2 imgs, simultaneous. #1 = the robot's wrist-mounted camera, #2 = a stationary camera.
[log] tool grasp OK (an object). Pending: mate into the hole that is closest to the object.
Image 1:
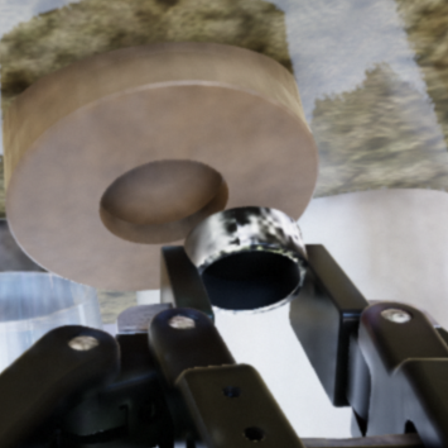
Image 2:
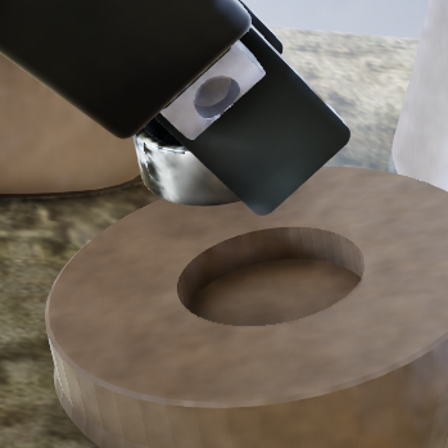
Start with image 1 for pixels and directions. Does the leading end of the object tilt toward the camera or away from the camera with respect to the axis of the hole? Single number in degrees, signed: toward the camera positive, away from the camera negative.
-3
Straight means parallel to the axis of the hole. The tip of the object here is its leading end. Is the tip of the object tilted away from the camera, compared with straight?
Yes
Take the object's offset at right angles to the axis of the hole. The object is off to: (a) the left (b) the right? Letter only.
b
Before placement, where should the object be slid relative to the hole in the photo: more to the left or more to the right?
It should be slid more to the left.
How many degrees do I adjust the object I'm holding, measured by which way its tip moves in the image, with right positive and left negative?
-5°
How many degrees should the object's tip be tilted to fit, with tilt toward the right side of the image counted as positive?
-5°
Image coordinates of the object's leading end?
(241, 243)
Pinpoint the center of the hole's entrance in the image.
(164, 204)
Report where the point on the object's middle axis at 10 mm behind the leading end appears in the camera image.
(248, 278)
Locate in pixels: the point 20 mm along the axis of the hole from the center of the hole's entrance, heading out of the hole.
(177, 269)
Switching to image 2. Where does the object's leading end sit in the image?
(219, 161)
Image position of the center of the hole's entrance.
(270, 274)
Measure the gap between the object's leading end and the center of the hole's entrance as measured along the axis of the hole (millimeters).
15.7
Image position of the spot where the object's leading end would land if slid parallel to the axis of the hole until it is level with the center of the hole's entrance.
(233, 238)
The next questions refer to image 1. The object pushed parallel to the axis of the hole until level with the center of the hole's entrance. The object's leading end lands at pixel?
(227, 194)
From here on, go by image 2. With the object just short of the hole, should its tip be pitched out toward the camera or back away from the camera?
Out toward the camera
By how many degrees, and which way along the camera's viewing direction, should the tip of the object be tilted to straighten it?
6° toward the camera
